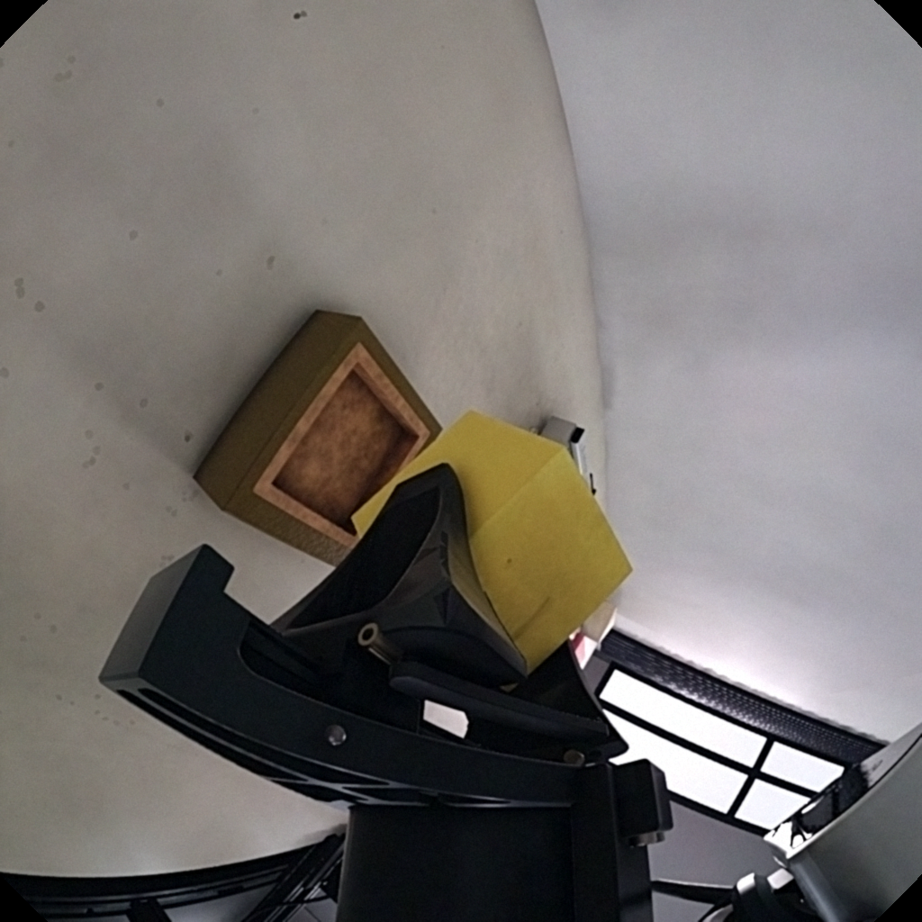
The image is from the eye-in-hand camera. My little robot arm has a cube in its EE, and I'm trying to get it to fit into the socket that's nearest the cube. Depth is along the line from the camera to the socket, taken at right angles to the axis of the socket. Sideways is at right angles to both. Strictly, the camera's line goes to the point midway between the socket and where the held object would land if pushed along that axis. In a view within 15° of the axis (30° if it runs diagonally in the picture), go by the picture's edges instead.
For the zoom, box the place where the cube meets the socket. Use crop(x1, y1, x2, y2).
crop(220, 240, 700, 720)
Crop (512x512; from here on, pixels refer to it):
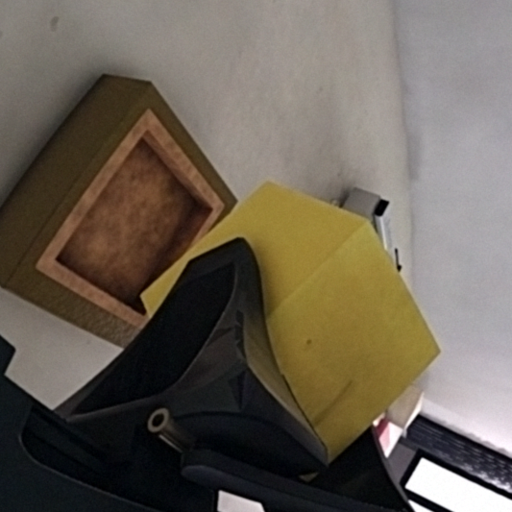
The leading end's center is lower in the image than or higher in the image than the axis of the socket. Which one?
Lower
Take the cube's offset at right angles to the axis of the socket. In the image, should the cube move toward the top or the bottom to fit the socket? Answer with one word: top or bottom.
top
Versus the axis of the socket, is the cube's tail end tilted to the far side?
No
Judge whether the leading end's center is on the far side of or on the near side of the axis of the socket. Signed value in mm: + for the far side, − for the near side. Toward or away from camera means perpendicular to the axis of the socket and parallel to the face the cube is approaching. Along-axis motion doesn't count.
13.0
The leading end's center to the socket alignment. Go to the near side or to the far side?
Near side
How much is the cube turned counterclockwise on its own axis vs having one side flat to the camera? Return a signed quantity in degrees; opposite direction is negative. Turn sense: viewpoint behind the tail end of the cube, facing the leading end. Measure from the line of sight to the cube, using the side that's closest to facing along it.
-4
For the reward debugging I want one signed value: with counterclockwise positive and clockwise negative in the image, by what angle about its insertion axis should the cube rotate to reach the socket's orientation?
7°
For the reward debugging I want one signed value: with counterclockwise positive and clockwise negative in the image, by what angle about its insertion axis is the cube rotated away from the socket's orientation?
-7°
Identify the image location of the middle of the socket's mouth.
[143, 231]
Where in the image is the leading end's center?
[252, 292]
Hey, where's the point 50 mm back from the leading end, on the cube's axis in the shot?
[321, 358]
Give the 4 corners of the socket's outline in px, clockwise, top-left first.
[147, 128], [214, 209], [143, 316], [53, 260]
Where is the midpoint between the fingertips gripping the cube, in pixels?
[280, 321]
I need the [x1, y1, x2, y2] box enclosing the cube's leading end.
[138, 179, 345, 387]
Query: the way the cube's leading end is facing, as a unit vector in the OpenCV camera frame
[-0.40, -0.27, 0.88]
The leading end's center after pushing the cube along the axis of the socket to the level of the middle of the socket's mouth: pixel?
[160, 244]
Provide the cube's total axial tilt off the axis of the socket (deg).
31 degrees
